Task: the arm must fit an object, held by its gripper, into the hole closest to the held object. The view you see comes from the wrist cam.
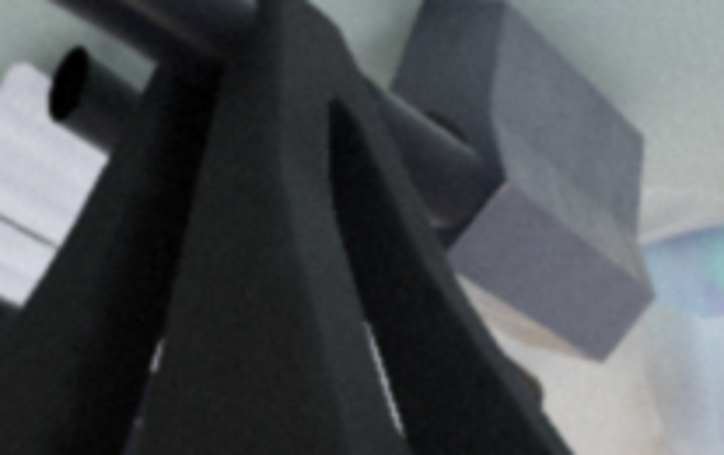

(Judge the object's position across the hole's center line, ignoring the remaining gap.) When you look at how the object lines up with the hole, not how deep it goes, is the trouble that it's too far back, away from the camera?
No

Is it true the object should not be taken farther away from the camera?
No

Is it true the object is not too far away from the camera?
Yes

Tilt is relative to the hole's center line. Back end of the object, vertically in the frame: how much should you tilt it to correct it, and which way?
2°, up

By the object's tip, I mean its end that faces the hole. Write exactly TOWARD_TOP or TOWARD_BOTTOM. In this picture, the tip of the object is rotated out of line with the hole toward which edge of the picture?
TOWARD_TOP

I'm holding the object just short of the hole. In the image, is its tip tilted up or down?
Up
